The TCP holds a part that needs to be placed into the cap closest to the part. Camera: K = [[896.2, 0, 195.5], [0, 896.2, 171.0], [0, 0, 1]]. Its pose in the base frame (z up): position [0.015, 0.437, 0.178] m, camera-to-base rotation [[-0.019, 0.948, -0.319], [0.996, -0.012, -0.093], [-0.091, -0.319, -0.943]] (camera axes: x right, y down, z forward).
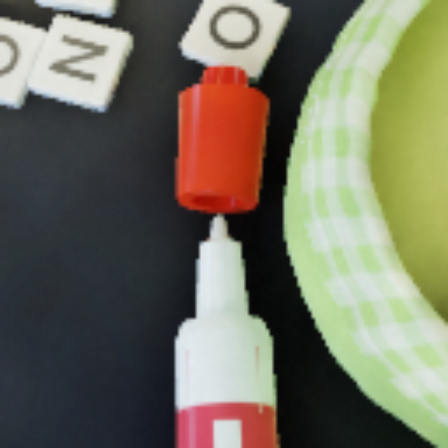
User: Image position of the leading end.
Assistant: (218, 216)

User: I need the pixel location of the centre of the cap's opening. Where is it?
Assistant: (217, 202)

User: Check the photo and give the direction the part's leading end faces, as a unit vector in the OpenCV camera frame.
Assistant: [-0.03, -0.91, 0.42]

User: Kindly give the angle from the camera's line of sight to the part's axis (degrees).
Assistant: 68.3

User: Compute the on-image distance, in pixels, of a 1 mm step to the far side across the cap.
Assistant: 1.4

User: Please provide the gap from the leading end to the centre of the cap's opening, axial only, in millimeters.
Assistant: 2.8

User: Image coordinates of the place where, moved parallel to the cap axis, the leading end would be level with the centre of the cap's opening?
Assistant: (219, 203)

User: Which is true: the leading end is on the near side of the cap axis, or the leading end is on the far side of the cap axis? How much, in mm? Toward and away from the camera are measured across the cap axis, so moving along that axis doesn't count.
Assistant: Unclear from this view: somewhere between 5.0 mm to the near side and 6.0 mm to the far side. I'd look again from closer, or from another side.

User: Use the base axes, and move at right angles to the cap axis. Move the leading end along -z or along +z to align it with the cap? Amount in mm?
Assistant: Can't tell exactly from this view: somewhere between 7.0 mm -z and 3.0 mm +z. I'd look again from closer, or from another side.

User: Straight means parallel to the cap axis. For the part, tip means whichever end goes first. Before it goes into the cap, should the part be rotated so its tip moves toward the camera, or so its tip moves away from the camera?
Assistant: It should be rotated so its tip moves toward the camera.

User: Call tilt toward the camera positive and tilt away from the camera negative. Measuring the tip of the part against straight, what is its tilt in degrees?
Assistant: -6.4°

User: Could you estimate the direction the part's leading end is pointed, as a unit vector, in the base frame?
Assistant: [-0.99, -0.05, -0.10]

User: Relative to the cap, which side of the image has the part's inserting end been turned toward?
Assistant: Left

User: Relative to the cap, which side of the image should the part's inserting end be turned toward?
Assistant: Right
